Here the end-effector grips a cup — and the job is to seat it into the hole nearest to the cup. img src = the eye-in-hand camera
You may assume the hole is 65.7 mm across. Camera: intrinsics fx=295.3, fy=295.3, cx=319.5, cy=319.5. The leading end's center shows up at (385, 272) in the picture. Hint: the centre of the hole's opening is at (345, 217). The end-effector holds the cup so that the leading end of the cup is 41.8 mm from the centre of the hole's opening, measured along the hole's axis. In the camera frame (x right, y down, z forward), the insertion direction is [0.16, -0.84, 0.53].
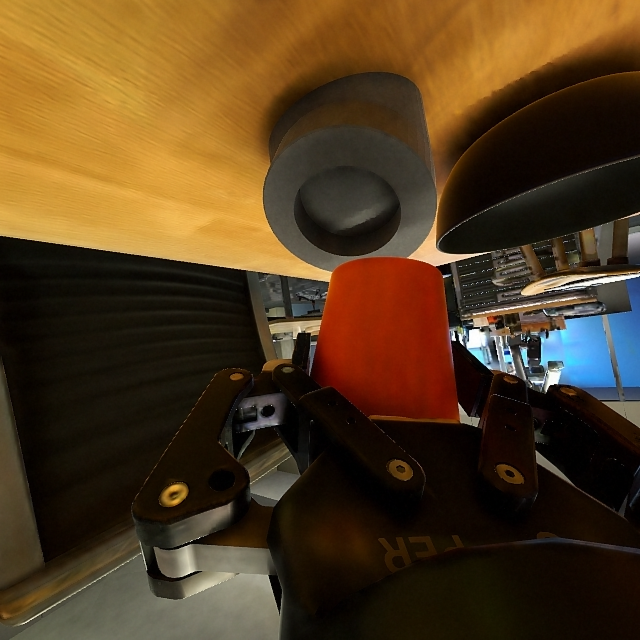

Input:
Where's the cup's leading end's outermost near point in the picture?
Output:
(393, 254)
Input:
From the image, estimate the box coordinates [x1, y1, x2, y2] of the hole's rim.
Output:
[293, 165, 401, 256]
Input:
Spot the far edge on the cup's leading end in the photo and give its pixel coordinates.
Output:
(379, 284)
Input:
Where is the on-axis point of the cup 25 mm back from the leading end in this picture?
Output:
(382, 318)
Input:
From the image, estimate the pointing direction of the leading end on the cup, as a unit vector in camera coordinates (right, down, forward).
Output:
[0.08, -0.99, 0.11]
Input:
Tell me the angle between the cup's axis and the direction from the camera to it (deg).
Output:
74
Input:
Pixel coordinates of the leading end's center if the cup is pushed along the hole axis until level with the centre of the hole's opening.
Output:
(388, 220)
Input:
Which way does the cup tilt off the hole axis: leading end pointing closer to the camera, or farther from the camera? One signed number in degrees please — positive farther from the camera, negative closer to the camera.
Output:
-26
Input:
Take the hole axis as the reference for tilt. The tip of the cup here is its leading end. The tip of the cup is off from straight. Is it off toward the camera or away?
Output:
toward
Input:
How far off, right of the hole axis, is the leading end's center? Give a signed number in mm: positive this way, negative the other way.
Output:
25.6
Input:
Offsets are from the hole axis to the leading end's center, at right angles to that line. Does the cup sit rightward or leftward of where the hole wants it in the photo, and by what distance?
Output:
Rightward, 25.6 mm
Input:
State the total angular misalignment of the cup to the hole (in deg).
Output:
26
